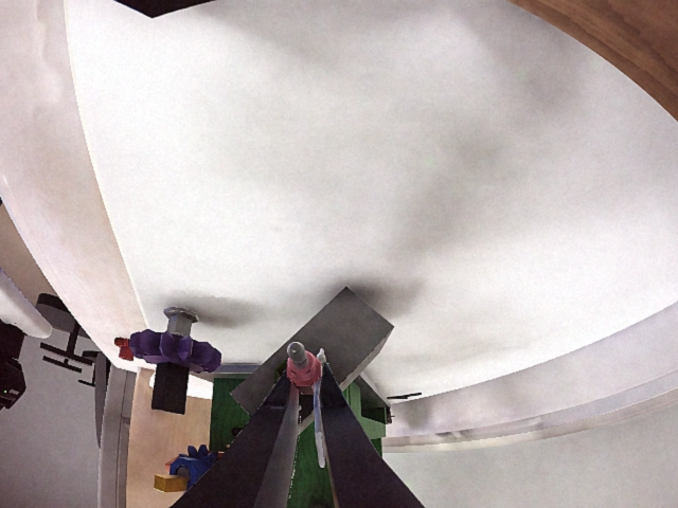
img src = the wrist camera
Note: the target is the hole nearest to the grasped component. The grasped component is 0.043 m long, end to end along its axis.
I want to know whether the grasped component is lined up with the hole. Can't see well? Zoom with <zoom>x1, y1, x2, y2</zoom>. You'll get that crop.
<zoom>250, 330, 380, 460</zoom>
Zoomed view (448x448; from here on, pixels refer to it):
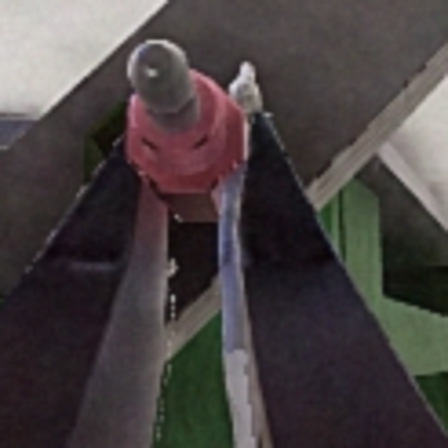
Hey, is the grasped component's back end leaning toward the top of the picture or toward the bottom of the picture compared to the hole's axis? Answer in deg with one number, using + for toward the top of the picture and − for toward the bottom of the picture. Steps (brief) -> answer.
Leading end at (201, 174)
30 mm back along its center line: (172, 105)
If it were straight, that would be at (180, 107)
The difference has a component of 1.9 px toward the top of the picture
At about 12.78 px/mm, that's 1.9 / 12.78 = 0.1 mm
Its back end leans asin(0.1 / 30) = 0° that way
Final answer: 0
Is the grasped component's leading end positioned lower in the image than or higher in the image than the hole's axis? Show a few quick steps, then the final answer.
Leading end at (201, 174), hole at (142, 159)
Gap along the axis ≈ 9.3 mm
Pushed straight in, it lands at (206, 188)
Its miss has a component of 26.9 px toward the bottom of the picture
Scale that way ≈ 8.9 px/mm
Offset = 26.9 / 8.9 = 3.0 mm
Final answer: Lower
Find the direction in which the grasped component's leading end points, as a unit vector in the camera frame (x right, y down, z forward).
[-0.01, 0.53, 0.85]
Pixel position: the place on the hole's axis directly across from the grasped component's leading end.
(133, 142)
